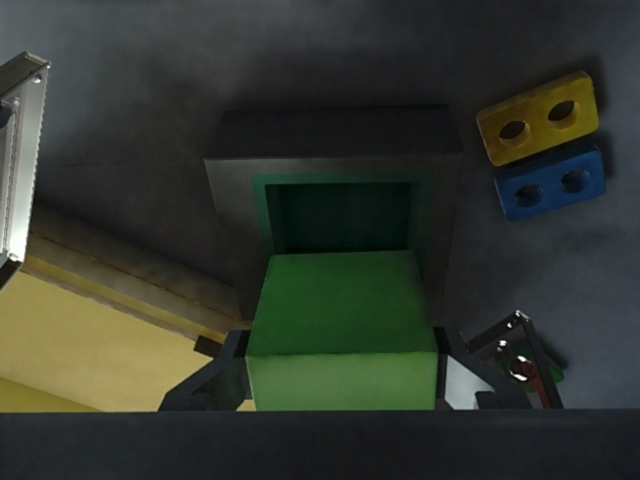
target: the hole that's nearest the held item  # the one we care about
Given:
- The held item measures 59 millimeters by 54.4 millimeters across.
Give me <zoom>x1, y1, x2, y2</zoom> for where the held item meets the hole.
<zoom>190, 80, 580, 470</zoom>
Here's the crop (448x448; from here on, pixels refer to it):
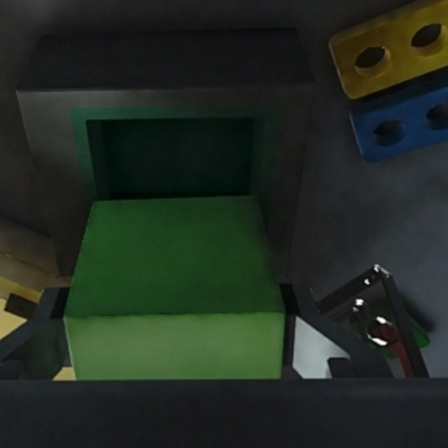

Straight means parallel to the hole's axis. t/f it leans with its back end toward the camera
true

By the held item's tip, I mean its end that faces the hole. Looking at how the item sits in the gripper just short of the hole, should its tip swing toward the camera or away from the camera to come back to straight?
Its tip should swing 11° toward the camera.

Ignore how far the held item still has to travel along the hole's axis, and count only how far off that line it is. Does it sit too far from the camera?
Yes.

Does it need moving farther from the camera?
No.

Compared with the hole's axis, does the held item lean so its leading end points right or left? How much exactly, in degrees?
1° left

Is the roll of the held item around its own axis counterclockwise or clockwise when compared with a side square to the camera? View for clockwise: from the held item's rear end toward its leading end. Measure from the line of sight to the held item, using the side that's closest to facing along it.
counterclockwise

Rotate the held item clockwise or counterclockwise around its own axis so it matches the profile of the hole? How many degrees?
1° clockwise

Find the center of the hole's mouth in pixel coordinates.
(176, 182)

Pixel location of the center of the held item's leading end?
(177, 258)

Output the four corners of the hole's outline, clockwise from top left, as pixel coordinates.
(85, 119), (265, 116), (254, 236), (103, 236)

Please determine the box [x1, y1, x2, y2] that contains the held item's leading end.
[92, 194, 257, 314]

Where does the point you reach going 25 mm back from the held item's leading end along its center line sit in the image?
(177, 302)

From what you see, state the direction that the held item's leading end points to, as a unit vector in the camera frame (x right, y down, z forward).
[0.04, -0.48, 0.88]

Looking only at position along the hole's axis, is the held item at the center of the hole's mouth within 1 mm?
no

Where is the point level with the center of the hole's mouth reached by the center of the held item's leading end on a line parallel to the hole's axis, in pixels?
(177, 239)

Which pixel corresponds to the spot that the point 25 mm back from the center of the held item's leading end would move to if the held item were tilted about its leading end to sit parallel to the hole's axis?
(176, 312)

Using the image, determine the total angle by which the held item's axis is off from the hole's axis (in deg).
11
